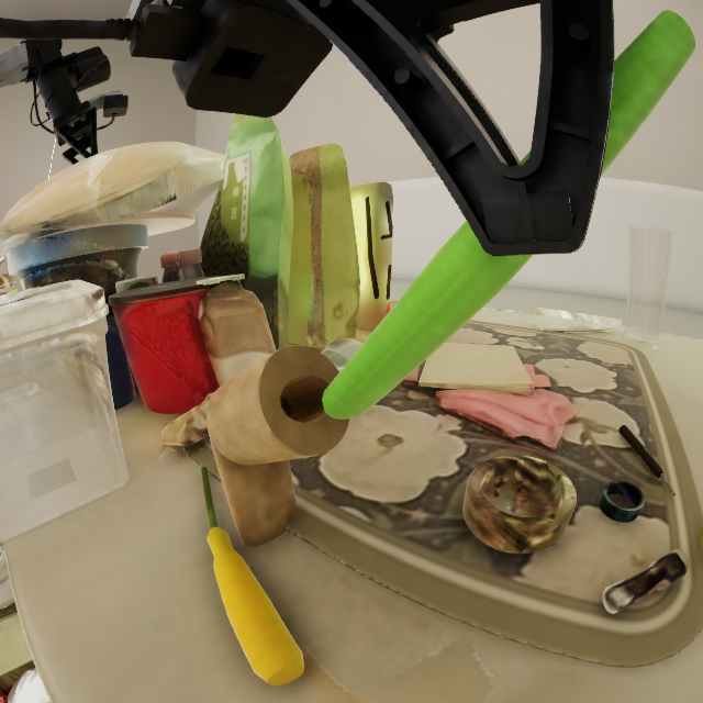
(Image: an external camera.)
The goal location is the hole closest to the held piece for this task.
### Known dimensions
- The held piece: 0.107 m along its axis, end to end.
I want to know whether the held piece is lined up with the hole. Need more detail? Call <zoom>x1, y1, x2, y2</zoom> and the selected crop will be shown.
<zoom>210, 150, 630, 570</zoom>
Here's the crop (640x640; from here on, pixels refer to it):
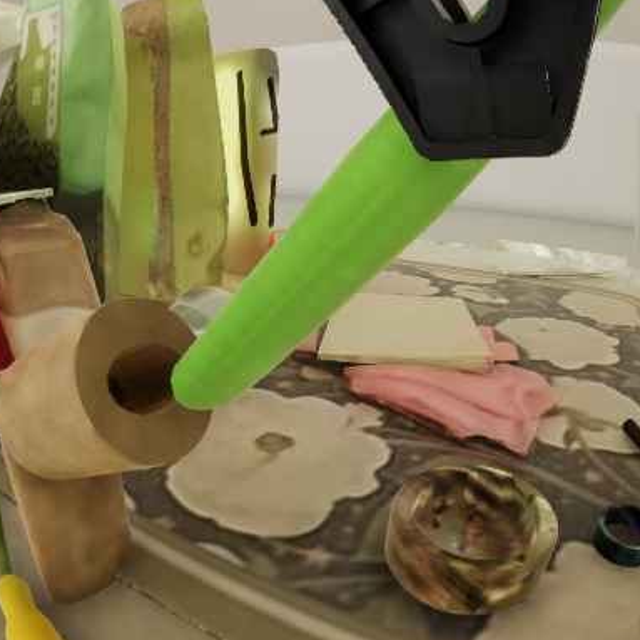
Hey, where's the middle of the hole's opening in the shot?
(150, 378)
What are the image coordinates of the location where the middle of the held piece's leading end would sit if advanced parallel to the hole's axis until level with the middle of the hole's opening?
(173, 396)
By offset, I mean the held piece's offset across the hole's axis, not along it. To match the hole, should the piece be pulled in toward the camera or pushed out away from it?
Pulled in
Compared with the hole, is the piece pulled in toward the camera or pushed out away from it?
Pushed out
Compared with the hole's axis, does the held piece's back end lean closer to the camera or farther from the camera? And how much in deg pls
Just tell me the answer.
Closer, 4.8 degrees
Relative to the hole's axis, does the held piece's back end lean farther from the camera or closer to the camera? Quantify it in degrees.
Closer, 4.8 degrees
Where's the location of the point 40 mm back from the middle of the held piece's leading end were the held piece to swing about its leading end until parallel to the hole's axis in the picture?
(417, 312)
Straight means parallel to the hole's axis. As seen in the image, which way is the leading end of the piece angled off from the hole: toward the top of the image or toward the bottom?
bottom
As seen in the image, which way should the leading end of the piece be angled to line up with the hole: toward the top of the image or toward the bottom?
top
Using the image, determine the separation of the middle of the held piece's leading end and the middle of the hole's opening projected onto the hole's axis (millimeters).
7.7 mm
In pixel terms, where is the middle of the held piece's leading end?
(201, 387)
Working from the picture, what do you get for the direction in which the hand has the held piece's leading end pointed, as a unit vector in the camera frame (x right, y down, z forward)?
[-0.49, 0.58, 0.65]
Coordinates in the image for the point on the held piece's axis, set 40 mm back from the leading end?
(356, 226)
